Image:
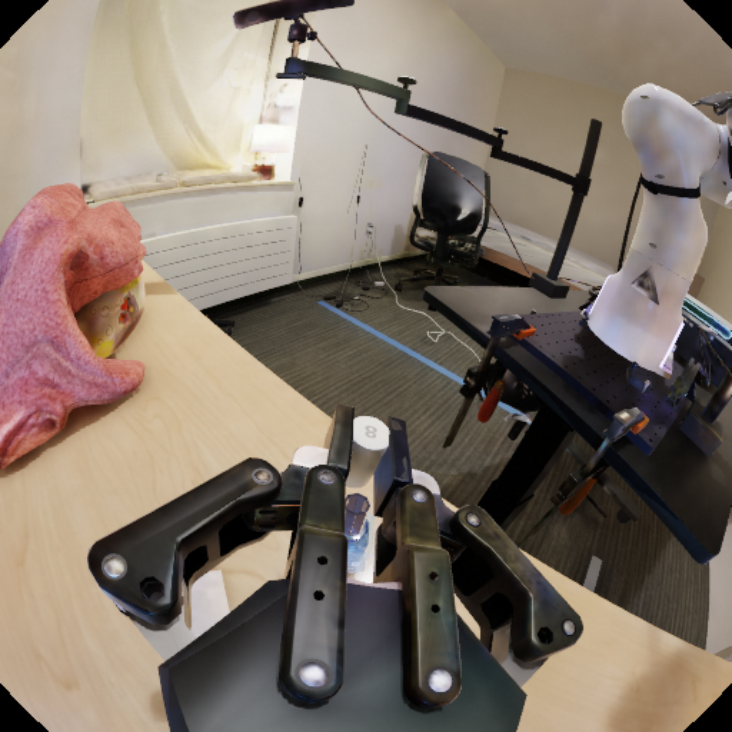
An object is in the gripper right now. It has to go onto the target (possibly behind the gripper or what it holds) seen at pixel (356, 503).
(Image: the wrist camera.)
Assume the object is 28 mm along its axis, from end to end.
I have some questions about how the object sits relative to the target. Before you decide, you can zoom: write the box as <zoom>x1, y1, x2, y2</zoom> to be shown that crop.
<zoom>260, 380, 410, 530</zoom>
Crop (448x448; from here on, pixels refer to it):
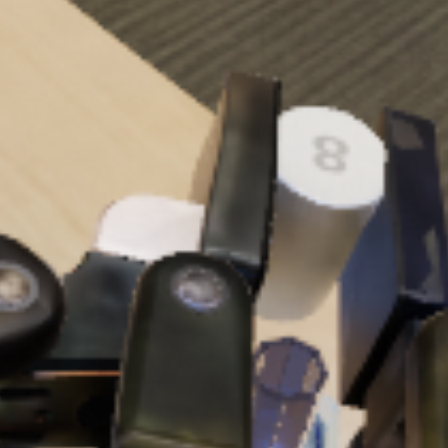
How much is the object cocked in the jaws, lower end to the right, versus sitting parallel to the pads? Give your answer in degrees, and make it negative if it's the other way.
0
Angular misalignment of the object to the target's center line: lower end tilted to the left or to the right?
left
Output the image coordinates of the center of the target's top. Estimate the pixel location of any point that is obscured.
(287, 369)
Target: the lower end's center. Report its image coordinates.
(273, 271)
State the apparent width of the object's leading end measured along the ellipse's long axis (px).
121 px
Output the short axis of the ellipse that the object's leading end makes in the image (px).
95 px
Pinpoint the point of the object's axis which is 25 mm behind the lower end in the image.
(325, 166)
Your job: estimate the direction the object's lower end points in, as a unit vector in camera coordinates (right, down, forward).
[-0.30, 0.76, 0.58]
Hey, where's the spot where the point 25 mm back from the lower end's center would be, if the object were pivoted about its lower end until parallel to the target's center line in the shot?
(297, 156)
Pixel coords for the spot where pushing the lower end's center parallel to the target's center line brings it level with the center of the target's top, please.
(254, 358)
